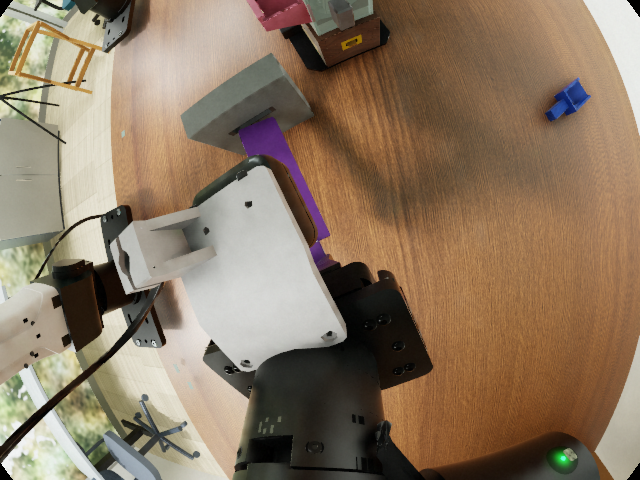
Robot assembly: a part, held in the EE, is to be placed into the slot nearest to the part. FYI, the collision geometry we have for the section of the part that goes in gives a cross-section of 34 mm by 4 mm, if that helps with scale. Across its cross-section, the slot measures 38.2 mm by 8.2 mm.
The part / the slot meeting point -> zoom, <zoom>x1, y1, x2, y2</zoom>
<zoom>200, 80, 300, 180</zoom>
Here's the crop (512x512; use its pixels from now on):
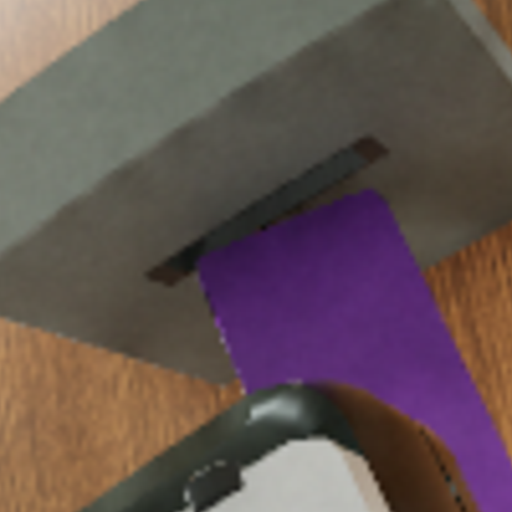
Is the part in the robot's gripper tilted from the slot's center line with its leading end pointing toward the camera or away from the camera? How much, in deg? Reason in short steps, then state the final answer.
If it were straight, the part would be seen about 64° from end-on
It's seen about 57° from end-on
Its rear end leans 64 - 57 = 7° toward the camera, so its leading end points away from the camera
So: 7° away
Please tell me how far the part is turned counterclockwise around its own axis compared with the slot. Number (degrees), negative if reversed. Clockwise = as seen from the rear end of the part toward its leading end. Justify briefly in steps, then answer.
Across its leading end, its midline runs from (196, 260) to (373, 187)
Matched to the slot, that would run from (208, 273) to (364, 172)
So it's rolled about 20° clockwise
So: -20
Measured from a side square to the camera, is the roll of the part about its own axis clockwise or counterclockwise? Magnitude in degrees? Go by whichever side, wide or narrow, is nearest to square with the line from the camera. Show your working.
Across its leading end, its midline runs from (196, 260) to (373, 187)
Square to the camera, that would run from (197, 263) to (372, 184)
So it's rolled about 4° clockwise
So: 4° clockwise
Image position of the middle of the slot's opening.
(264, 212)
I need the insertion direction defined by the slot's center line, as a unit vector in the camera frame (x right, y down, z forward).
[-0.42, -0.91, -0.04]
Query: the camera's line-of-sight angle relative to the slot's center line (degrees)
63
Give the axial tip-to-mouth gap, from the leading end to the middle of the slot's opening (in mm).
3.5
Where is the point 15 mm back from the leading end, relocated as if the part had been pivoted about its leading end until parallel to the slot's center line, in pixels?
(316, 294)
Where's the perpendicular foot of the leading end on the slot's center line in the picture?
(271, 228)
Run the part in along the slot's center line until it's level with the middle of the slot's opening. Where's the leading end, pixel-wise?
(277, 206)
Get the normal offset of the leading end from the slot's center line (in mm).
2.4
